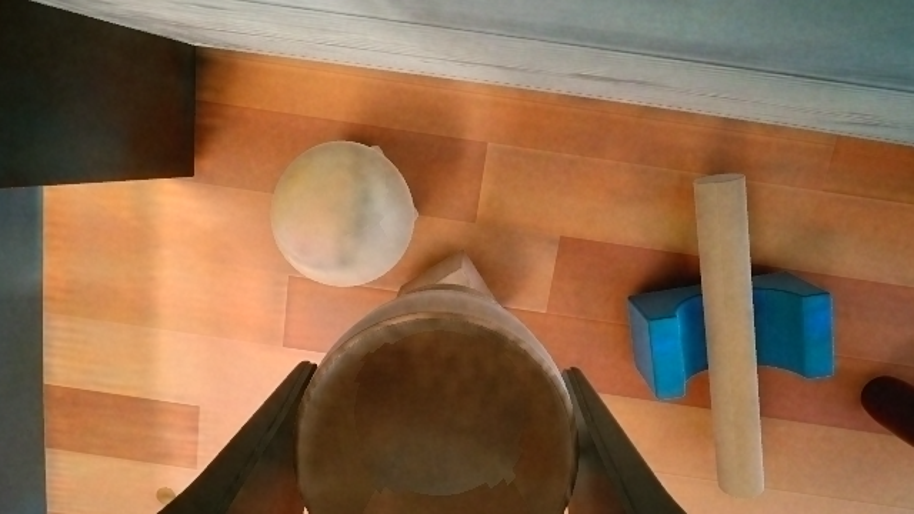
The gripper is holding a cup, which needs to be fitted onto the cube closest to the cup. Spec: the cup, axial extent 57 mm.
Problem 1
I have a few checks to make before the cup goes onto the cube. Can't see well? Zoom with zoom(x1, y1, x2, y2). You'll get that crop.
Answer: zoom(260, 60, 710, 510)
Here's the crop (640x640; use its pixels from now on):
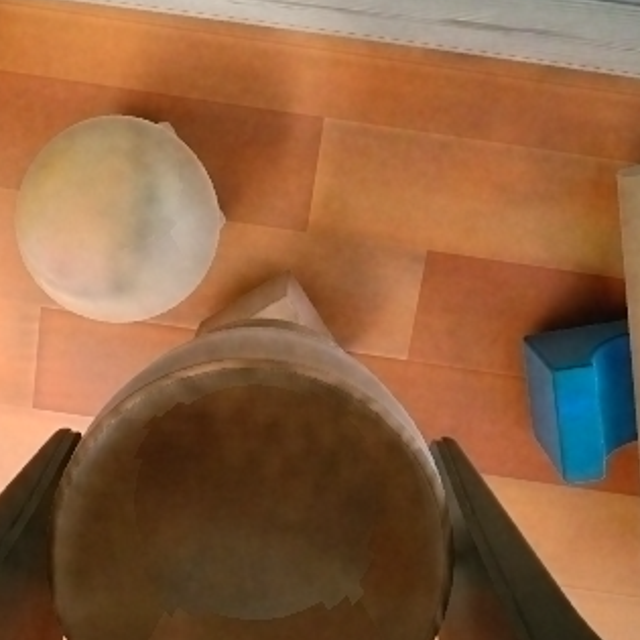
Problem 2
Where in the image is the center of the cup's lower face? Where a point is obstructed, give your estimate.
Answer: x=262, y=428
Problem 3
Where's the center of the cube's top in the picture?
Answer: x=267, y=378
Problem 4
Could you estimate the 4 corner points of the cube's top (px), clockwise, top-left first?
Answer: x=182, y=356, x=287, y=295, x=352, y=400, x=249, y=457
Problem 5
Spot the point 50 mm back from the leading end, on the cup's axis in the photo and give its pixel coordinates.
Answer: x=252, y=536
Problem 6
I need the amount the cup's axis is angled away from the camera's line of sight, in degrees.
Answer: 15.1°
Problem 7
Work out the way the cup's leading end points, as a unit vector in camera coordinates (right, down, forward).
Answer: [0.00, -0.09, 1.00]
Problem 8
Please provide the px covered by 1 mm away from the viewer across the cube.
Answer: 4.1
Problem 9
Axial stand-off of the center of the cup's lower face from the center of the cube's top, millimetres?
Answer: 41.9 mm
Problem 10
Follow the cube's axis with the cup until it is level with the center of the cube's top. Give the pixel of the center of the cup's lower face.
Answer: x=271, y=356
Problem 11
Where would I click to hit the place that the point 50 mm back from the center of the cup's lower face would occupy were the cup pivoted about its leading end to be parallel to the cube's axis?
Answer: x=241, y=588
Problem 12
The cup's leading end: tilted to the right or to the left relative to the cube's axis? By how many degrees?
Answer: left, 0.5°
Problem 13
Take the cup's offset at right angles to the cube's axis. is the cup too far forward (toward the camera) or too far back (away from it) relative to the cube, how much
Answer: too far forward, 5.4 mm
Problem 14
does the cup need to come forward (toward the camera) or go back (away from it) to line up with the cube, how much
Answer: back, 5.4 mm
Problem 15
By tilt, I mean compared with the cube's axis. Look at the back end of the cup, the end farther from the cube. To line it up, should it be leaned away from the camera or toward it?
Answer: Away
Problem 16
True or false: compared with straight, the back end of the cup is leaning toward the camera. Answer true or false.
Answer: true
